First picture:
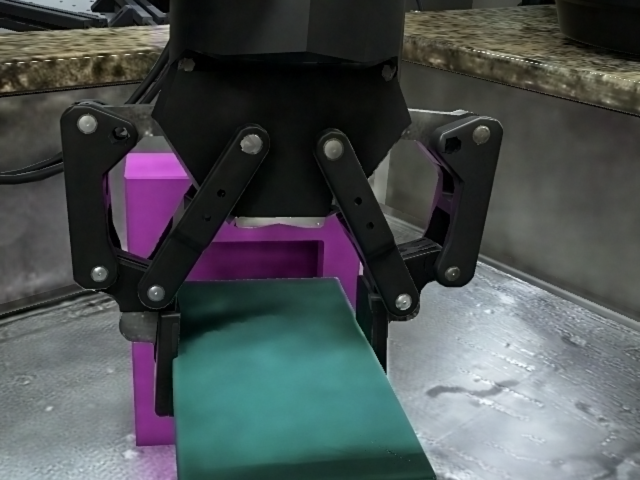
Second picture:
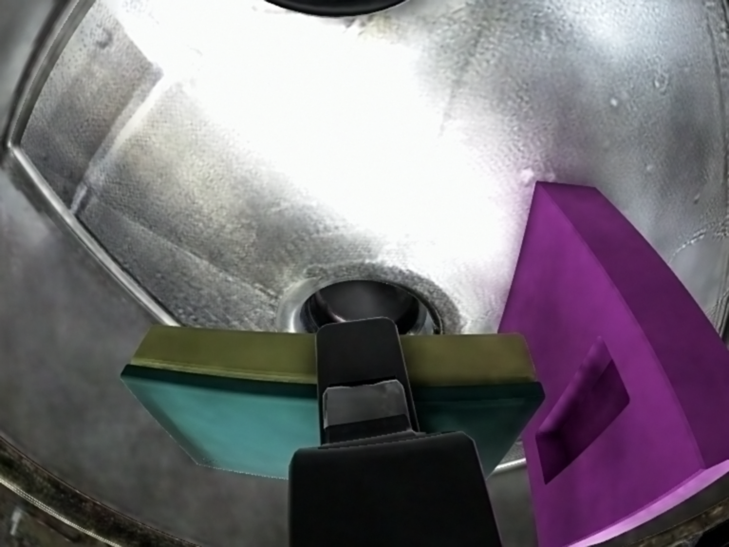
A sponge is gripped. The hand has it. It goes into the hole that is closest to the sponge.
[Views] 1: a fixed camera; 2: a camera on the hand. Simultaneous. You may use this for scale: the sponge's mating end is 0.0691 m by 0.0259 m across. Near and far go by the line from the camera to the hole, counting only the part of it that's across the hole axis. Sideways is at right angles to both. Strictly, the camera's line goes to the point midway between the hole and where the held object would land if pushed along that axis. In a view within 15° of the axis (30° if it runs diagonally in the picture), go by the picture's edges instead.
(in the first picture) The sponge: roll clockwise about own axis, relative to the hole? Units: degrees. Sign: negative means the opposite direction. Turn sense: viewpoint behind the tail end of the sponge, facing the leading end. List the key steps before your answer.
Across its leading end, its midline runs from (171, 308) to (335, 301)
Matched to the hole, that would run from (171, 308) to (335, 302)
So it's rolled about 0°
=> 0

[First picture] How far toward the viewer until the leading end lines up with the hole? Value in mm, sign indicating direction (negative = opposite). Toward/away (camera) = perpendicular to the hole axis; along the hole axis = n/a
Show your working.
The first picture: leading end at (255, 305), hole at (246, 268)
The second picture: leading end at (506, 418), hole at (571, 422)
Let g be the gap along the axis, d the offset away from the first picture's camera, and s the offset to the right in the first picture
s ≈ 0.0 mm
In the first picture it looks 15.8 mm out along the axis: 0.44 g + 0.9 d = 15.8
In the second picture it looks 23.7 mm out along the axis: 0.88 g + 0.31 d + 0.37 s = 23.7
Solving: g = 25.1 mm, d = 5.3 mm
=> 5.3

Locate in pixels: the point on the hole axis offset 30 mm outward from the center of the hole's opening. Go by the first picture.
(254, 299)

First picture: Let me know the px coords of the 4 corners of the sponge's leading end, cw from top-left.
(171, 280), (337, 274), (334, 327), (172, 335)

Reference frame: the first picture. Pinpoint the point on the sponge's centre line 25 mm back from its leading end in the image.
(262, 335)

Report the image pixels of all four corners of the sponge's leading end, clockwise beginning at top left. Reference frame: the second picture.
(525, 329), (548, 398), (487, 483), (480, 431)

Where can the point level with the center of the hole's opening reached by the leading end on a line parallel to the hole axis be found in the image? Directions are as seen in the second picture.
(567, 412)

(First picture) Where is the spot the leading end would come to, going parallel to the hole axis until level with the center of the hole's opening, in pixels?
(248, 278)
